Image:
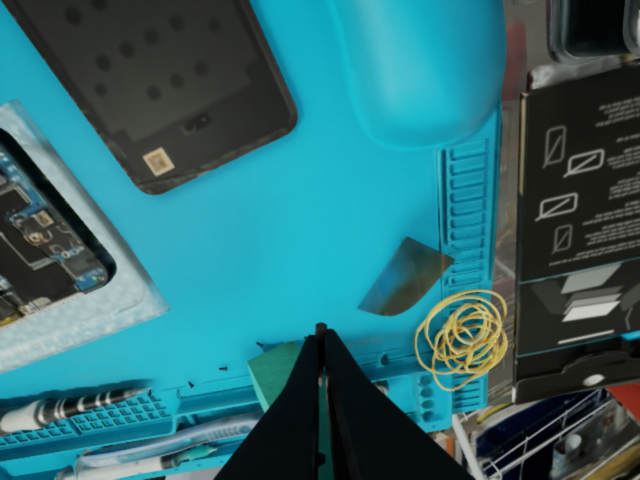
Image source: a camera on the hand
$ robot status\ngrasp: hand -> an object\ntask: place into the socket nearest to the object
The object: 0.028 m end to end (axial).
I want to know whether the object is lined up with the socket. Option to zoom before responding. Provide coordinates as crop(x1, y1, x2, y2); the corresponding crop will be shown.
crop(240, 280, 440, 480)
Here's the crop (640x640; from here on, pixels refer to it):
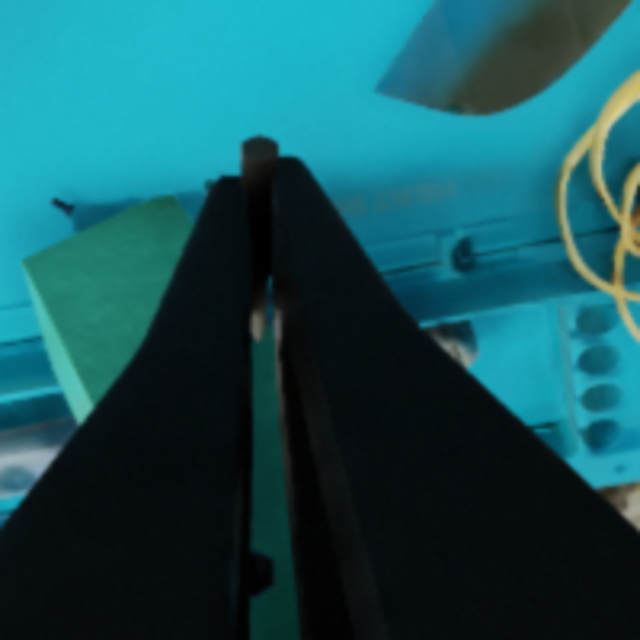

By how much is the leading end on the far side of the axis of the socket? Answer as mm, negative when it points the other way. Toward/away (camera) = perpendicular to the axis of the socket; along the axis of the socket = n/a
5.3

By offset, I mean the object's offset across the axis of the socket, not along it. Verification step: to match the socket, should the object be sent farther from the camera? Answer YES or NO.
NO

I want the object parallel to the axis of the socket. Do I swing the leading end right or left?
right

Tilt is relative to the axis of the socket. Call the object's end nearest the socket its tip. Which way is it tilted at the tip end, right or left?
left

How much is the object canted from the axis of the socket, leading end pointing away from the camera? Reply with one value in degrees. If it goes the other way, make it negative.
1.3

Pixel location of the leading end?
(258, 338)

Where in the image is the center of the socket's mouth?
(253, 573)

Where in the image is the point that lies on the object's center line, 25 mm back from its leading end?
(259, 166)

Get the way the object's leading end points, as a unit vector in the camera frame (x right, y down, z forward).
[-0.01, 0.89, 0.45]

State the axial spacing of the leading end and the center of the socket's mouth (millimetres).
32.9 mm

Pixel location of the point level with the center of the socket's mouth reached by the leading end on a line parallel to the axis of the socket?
(288, 520)

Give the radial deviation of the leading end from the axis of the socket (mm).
7.5 mm
